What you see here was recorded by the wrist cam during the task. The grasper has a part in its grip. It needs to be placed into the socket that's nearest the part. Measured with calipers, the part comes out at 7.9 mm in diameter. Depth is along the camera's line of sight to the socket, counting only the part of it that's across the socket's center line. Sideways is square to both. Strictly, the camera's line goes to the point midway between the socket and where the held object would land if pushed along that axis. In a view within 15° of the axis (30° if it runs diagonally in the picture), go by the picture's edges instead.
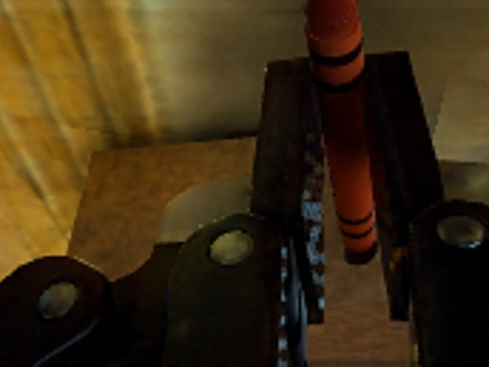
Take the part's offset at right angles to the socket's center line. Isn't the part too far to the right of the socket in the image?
Yes
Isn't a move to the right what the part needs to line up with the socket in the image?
No
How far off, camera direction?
5.3 mm too close to the camera.
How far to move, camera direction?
5.3 mm away from the camera.
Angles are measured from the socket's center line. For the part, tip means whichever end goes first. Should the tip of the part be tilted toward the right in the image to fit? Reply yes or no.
yes
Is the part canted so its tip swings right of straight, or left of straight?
Left
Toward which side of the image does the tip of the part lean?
Left
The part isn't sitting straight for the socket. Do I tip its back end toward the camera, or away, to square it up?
Away
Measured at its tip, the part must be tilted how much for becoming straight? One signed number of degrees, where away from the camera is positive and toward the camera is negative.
-5°
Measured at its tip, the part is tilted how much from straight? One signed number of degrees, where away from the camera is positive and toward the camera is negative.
+5°
